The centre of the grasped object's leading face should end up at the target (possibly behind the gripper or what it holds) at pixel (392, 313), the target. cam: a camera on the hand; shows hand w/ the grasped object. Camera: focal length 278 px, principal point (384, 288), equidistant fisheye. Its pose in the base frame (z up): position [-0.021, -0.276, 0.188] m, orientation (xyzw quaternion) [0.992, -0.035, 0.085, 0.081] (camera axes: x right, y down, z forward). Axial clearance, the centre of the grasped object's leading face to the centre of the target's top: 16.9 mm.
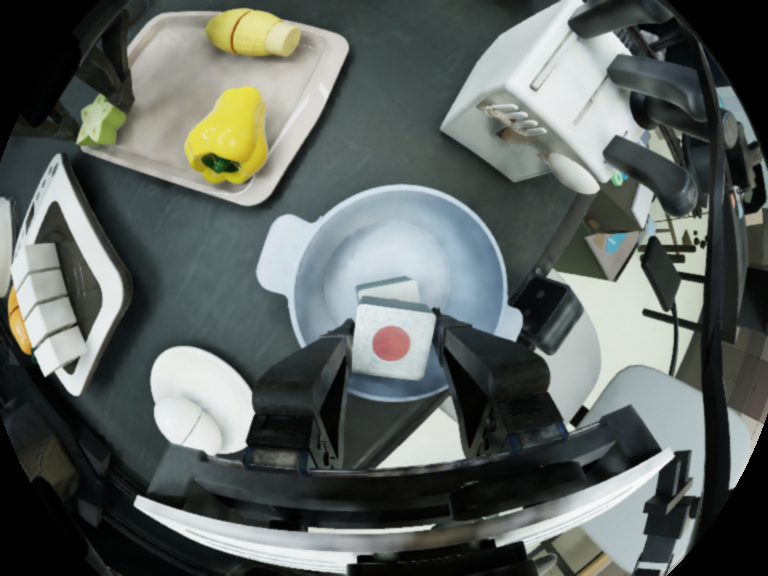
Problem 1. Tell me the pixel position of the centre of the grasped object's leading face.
(390, 330)
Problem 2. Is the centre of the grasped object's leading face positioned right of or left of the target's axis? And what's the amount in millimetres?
4.6 mm left
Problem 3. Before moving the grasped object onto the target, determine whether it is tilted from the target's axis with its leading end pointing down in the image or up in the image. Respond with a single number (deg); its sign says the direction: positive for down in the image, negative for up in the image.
0
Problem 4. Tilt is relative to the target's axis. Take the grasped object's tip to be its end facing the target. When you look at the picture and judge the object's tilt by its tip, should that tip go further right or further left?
The tip should go further left.
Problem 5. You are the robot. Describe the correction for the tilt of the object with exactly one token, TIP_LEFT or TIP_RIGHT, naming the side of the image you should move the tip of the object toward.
TIP_LEFT
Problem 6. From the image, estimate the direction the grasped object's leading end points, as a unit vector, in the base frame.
[0.16, 0.00, -0.99]
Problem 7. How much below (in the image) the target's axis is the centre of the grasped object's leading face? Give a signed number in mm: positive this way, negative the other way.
5.4
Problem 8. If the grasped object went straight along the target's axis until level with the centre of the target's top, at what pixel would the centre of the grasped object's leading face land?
(384, 322)
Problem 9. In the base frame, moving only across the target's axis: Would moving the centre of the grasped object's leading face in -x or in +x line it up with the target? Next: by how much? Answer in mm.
4.9 mm +x
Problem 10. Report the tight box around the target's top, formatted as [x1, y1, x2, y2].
[357, 279, 424, 347]
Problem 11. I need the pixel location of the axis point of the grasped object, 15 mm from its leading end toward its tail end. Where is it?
(391, 339)
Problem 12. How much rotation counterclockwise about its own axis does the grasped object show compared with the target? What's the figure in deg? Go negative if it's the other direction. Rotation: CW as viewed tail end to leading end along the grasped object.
-18
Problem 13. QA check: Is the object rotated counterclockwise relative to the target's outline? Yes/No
No
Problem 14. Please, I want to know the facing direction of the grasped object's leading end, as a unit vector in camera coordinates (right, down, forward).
[-0.02, -0.16, 0.99]
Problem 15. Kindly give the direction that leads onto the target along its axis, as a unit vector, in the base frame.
[0.00, 0.00, -1.00]
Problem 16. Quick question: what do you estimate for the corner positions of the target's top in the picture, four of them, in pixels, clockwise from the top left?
(357, 290), (416, 279), (424, 334), (368, 347)
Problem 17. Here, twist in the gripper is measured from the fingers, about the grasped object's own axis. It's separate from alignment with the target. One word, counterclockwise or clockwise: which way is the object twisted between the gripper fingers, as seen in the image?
clockwise
